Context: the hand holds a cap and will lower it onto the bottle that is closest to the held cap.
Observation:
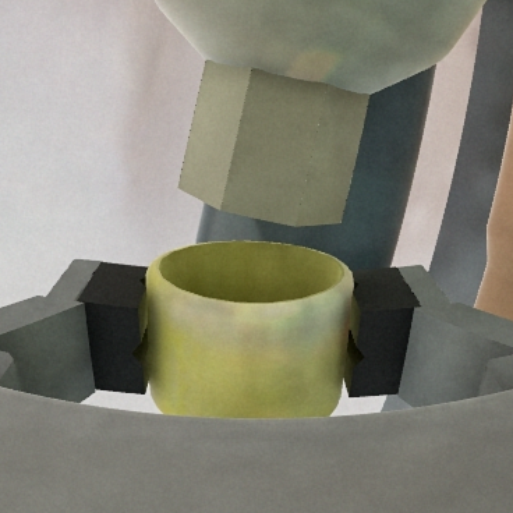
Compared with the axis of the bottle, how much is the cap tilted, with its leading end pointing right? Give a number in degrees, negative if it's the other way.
-10
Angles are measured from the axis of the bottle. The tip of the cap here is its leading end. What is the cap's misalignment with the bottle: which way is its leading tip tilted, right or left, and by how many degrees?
Left, 10 degrees
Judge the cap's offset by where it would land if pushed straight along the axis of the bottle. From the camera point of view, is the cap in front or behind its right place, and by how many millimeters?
In front, 3.6 mm
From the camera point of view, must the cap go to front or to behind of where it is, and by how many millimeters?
To behind, 3.6 mm
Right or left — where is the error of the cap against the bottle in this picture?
Right
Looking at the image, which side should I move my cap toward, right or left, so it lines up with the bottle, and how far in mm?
Left, 0.9 mm
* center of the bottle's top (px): [260, 200]
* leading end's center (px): [250, 267]
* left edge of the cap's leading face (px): [149, 258]
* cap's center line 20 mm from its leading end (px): [246, 368]
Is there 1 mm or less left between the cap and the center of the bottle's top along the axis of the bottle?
no
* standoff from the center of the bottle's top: 10.9 mm
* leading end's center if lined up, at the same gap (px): [246, 259]
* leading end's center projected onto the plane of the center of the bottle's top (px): [264, 206]
